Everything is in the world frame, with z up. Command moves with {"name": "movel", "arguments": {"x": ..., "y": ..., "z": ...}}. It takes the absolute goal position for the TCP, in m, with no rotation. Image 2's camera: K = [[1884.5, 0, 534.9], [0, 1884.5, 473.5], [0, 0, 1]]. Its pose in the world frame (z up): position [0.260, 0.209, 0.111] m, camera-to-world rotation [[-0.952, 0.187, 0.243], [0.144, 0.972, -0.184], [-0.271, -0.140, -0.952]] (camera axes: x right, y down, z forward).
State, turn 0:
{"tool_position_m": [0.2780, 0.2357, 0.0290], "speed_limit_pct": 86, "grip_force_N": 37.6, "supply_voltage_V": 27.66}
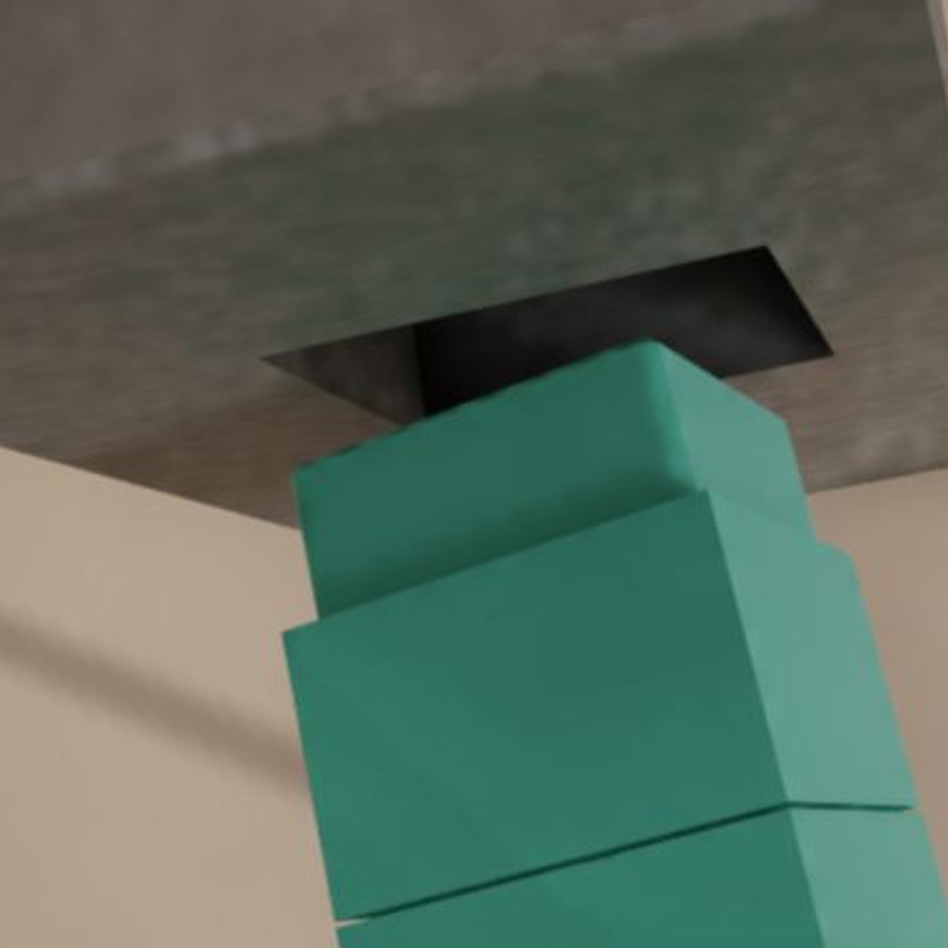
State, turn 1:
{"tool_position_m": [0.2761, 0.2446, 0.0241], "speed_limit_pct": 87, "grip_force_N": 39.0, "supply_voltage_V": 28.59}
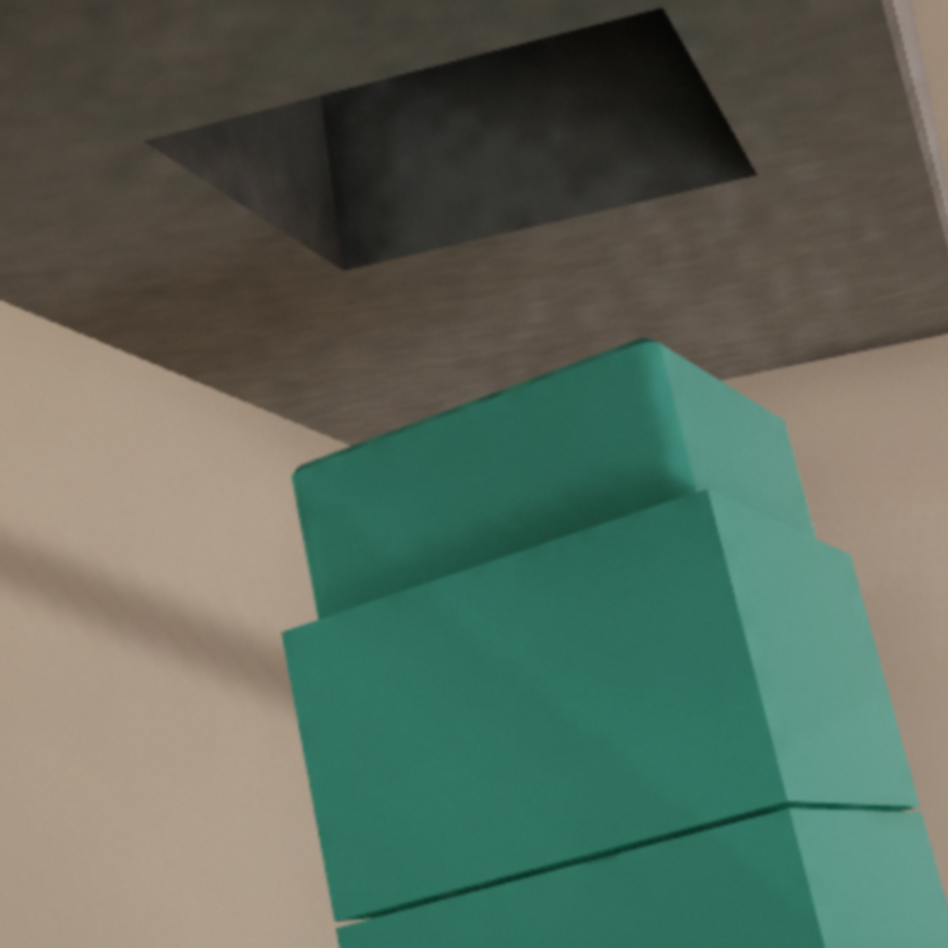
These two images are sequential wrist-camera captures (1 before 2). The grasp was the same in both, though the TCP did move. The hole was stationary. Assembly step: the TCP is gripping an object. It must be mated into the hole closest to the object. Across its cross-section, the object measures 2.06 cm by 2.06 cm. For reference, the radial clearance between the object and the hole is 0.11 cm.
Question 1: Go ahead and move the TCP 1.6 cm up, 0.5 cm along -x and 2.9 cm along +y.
{"name": "movel", "arguments": {"x": 0.2711, "y": 0.2736, "z": 0.0401}}

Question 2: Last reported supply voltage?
28.59 V
